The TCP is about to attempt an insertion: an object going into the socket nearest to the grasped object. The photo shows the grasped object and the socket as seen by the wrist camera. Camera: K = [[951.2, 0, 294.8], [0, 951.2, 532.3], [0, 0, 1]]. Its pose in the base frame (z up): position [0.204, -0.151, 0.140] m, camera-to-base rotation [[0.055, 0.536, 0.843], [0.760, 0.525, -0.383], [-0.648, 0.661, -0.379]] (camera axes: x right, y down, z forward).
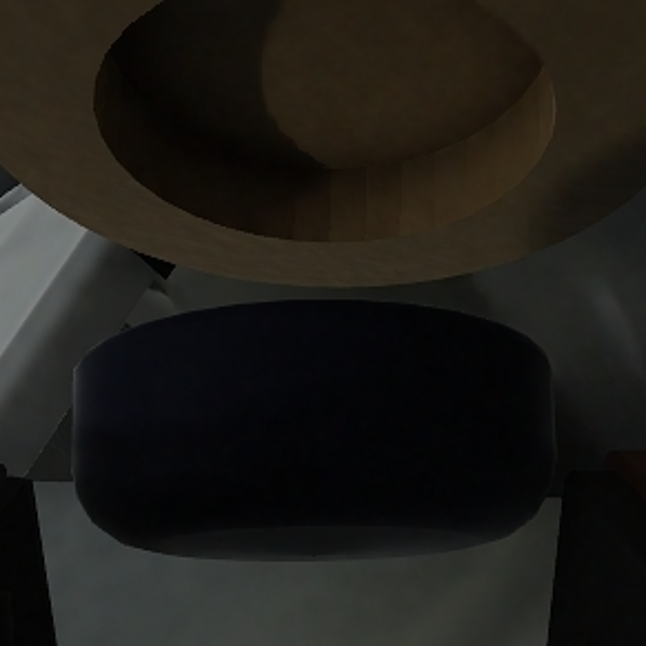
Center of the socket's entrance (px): (322, 136)
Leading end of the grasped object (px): (311, 378)
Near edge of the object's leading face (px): (315, 292)
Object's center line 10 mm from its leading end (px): (313, 514)
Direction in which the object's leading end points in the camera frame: [-0.02, -0.99, 0.12]
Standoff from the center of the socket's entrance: 20.6 mm
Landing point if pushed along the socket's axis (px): (321, 121)
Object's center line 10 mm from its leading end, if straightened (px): (305, 513)

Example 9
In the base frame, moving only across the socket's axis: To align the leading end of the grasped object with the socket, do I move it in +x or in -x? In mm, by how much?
+x, 1.7 mm

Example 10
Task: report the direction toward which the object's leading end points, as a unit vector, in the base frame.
[-0.43, -0.58, -0.69]

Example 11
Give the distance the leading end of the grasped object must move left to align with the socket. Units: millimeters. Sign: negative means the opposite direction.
-0.1

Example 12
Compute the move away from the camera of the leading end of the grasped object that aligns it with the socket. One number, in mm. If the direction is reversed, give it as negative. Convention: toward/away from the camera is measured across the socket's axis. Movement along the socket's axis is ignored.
+1.9

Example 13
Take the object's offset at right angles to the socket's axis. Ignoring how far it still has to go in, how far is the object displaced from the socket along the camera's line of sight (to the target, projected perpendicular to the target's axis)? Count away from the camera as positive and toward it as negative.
-1.9 mm

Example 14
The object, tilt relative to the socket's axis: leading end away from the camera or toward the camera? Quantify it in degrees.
Toward, 3 deg

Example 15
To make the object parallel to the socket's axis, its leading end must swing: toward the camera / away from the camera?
Away

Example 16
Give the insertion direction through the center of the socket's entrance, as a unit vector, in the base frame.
[-0.38, -0.55, -0.74]

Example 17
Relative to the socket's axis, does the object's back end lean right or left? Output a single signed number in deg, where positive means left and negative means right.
-3
